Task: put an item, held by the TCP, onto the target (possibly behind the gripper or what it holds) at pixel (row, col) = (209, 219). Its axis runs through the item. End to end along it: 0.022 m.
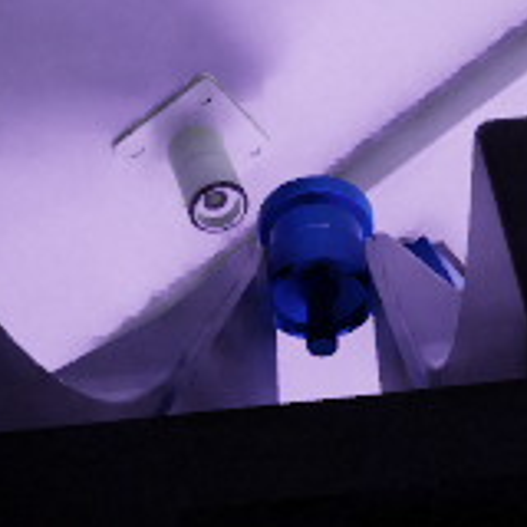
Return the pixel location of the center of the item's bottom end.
(315, 217)

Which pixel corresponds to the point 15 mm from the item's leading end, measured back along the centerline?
(319, 301)

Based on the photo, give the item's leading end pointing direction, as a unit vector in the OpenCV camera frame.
[-0.07, -0.60, 0.80]

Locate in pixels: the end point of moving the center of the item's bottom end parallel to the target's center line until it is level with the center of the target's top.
(286, 159)

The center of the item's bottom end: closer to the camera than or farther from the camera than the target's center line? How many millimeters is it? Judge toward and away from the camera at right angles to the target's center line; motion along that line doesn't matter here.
3 mm closer

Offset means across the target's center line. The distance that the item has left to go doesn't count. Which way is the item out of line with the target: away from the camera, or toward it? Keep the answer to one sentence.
It is out of line toward the camera.

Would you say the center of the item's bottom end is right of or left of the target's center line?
right

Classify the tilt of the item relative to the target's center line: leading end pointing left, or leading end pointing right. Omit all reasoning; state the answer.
right
